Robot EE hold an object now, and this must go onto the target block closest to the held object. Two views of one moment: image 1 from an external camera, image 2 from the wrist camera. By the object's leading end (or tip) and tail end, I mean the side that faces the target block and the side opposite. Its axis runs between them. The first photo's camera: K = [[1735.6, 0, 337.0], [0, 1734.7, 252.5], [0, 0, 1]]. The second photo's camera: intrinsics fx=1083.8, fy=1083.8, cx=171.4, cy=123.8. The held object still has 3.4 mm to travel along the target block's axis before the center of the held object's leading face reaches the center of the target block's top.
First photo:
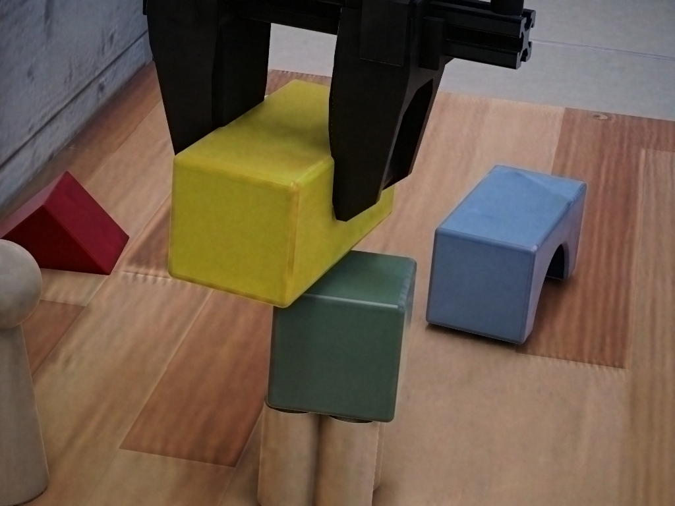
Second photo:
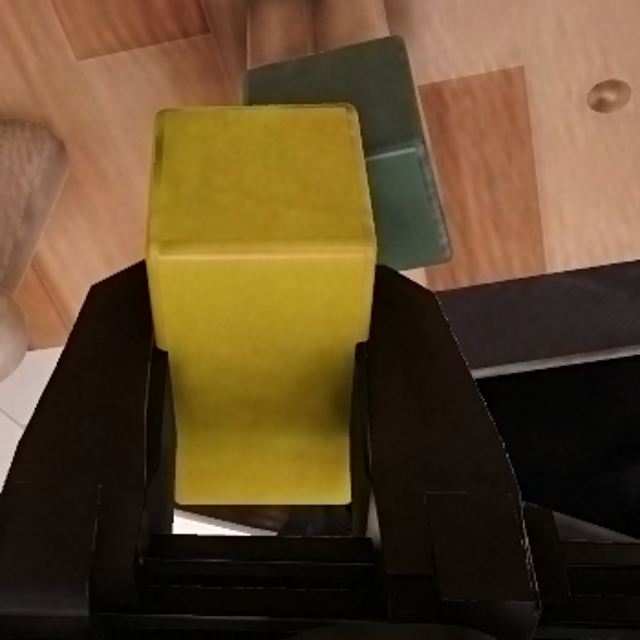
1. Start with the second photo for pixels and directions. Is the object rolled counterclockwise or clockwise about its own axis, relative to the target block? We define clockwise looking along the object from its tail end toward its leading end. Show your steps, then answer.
Across its leading end, its midline runs from (167, 246) to (347, 243)
Matched to the target block, that would run from (171, 261) to (345, 227)
So it's rolled about 15° clockwise
Answer: Clockwise

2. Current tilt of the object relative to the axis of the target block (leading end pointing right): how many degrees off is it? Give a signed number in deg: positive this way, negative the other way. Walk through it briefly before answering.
Leading end at (256, 245)
20 mm back along its center line: (260, 346)
If it were straight, that would be at (258, 345)
The difference has a component of 1.8 px right
At about 6.86 px/mm, that's 1.8 / 6.86 = 0.3 mm
Its tail end leans asin(0.3 / 20) = 1° that way, so its leading end points left
Answer: -1

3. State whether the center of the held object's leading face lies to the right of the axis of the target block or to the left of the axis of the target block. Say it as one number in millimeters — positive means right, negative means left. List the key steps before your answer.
Leading end at (256, 245), target block at (351, 224)
Gap along the axis ≈ 3.4 mm
Pushed straight on, it lands at (256, 229)
Its miss has a component of 94.9 px left
Scale that way ≈ 6.24 px/mm
Offset = 94.9 / 6.24 = 15.2 mm
Answer: -15.2

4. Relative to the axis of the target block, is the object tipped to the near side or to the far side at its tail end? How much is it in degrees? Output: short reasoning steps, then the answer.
If it were straight, the object would be seen about 47° from end-on
It's seen about 47° from end-on
Its tail end leans 47 - 47 = 0°
Answer: 0°

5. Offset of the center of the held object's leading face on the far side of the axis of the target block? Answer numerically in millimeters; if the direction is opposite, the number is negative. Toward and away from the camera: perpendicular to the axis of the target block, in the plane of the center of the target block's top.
0.1
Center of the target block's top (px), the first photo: (347, 272)
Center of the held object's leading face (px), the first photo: (285, 245)
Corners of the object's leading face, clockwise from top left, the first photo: (164, 279), (284, 188), (393, 215), (286, 312)
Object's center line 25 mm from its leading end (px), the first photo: (293, 142)
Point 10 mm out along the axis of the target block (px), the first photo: (351, 231)
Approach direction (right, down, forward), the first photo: [-0.08, 0.91, 0.40]
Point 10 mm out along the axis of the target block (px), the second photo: (356, 271)
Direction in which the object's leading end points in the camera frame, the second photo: [0.03, -0.66, 0.75]
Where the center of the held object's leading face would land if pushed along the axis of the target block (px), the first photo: (284, 259)
